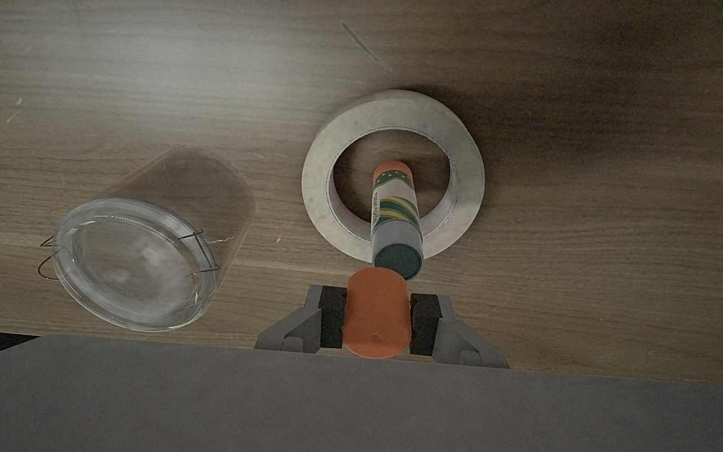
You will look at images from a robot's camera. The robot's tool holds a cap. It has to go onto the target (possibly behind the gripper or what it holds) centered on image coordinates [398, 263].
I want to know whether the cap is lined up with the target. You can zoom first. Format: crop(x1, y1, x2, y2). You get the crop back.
crop(310, 200, 470, 360)
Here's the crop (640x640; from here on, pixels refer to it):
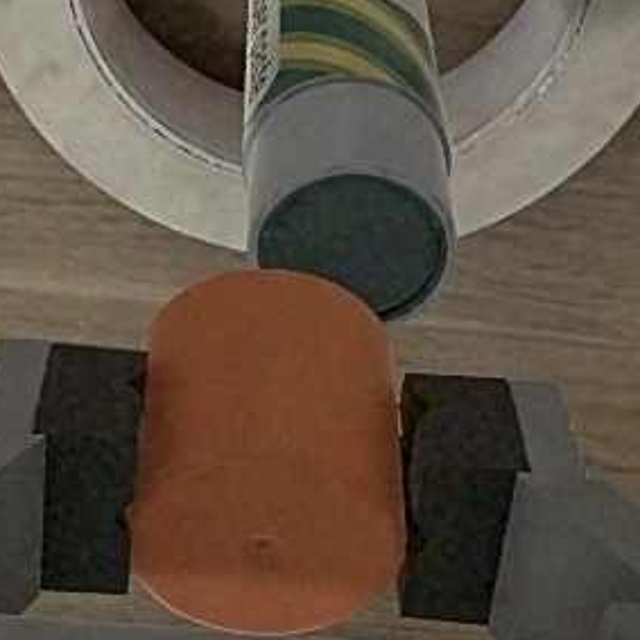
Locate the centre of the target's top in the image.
[351, 253]
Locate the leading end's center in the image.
[266, 363]
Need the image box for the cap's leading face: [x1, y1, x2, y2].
[141, 268, 394, 449]
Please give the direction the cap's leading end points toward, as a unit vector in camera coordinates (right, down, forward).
[0.05, -0.58, 0.81]
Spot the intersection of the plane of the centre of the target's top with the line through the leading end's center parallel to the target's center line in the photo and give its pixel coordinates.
[268, 249]
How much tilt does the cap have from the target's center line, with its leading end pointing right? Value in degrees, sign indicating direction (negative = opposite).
0.3
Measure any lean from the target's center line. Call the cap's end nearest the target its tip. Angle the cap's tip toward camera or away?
away
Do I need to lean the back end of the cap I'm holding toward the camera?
Yes.
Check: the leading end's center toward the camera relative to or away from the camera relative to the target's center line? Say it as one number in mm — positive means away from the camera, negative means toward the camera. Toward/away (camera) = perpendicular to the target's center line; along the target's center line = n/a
-1
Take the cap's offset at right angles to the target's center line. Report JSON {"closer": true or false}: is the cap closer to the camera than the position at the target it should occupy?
{"closer": true}
